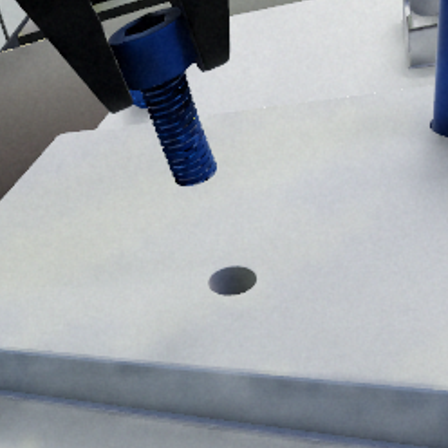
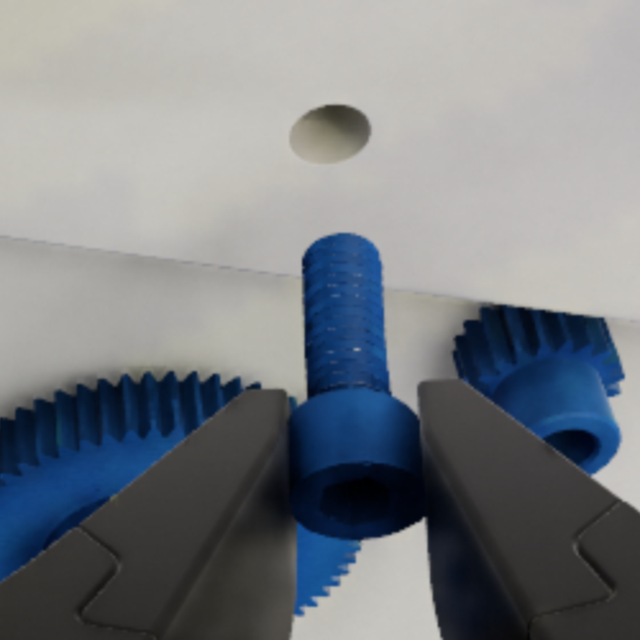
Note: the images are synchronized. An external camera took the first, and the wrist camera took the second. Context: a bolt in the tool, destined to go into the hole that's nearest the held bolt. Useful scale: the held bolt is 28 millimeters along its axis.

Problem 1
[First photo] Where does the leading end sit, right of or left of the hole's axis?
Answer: left
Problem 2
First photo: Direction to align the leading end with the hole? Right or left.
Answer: right
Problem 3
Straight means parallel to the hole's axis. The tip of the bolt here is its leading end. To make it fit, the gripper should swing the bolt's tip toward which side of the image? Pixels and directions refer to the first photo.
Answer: Left
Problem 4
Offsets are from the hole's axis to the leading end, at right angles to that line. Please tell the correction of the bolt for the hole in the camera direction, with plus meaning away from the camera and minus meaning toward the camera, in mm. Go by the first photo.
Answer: -3.6 mm
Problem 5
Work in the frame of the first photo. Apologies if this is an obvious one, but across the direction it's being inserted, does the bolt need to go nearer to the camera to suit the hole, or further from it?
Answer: nearer
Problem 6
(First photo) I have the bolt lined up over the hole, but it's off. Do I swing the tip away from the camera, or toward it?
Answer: Toward the camera.
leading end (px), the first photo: (196, 175)
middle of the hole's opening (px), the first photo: (231, 280)
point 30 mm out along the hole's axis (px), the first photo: (204, 137)
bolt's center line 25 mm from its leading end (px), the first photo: (149, 43)
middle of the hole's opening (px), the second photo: (330, 135)
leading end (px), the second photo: (341, 259)
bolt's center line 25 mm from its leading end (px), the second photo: (355, 475)
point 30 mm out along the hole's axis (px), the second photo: (380, 346)
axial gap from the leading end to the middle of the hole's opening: 2.16 cm
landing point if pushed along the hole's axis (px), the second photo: (308, 112)
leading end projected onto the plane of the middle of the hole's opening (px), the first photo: (216, 271)
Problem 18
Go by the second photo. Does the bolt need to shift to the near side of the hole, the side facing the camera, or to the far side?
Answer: far
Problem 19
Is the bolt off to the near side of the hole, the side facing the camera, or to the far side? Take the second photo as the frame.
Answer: near
